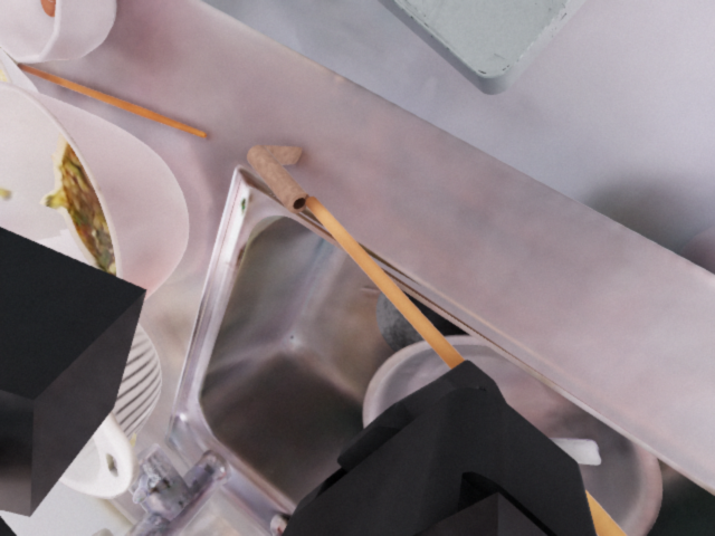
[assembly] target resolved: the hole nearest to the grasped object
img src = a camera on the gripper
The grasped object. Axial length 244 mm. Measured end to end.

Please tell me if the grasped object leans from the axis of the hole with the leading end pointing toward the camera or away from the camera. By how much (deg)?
0°
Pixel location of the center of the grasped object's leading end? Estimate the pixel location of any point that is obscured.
x=309, y=200
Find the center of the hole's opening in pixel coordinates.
x=299, y=203
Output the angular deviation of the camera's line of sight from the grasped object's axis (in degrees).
53°
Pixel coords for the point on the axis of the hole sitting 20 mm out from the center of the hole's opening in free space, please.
x=319, y=227
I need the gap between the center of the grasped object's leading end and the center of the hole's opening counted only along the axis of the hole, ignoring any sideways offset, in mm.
2 mm
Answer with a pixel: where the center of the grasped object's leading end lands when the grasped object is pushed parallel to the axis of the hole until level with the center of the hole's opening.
x=307, y=198
